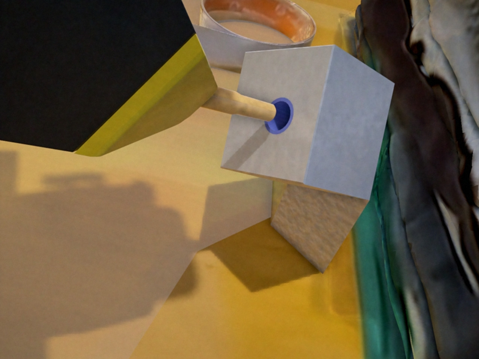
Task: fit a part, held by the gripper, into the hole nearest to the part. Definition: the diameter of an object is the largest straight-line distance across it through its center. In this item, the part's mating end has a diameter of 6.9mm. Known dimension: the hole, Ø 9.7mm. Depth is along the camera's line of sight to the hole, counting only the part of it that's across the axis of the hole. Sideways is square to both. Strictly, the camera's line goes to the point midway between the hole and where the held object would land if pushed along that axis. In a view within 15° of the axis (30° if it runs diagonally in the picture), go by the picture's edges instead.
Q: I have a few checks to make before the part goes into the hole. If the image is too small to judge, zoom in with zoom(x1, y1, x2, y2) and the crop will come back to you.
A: zoom(200, 50, 330, 180)
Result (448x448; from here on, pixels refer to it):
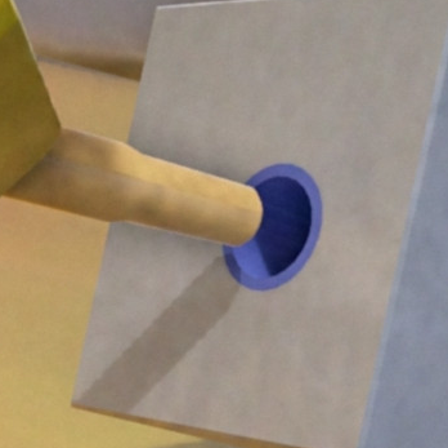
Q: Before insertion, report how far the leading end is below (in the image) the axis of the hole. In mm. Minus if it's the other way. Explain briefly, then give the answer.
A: Leading end at (247, 218), hole at (271, 227)
Gap along the axis ≈ 3.4 mm
Pushed straight in, it lands at (271, 227)
Its miss has a component of 0.4 px toward the bottom of the picture
Scale that way ≈ 10.88 px/mm
Offset = 0.4 / 10.88 = 0.0 mm
=> 0.0
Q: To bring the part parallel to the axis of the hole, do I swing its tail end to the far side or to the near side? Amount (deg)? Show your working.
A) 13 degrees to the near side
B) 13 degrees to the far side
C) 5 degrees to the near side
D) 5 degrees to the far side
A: If it were straight, the part would be seen about 44° from end-on
It's seen about 57° from end-on
Its tail end leans 57 - 44 = 13° to the far side, so its leading end points to the near side
=> A
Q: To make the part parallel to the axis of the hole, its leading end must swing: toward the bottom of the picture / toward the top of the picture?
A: down
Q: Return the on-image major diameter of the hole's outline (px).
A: 106
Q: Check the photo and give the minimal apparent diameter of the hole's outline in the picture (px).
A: 75
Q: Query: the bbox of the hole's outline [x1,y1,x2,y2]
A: [231, 176, 312, 278]
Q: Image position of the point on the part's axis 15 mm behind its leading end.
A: (108, 181)
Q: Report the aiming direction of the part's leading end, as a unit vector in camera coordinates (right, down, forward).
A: [0.84, 0.14, 0.52]
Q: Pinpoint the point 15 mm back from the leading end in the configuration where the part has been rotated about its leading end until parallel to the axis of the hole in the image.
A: (132, 173)
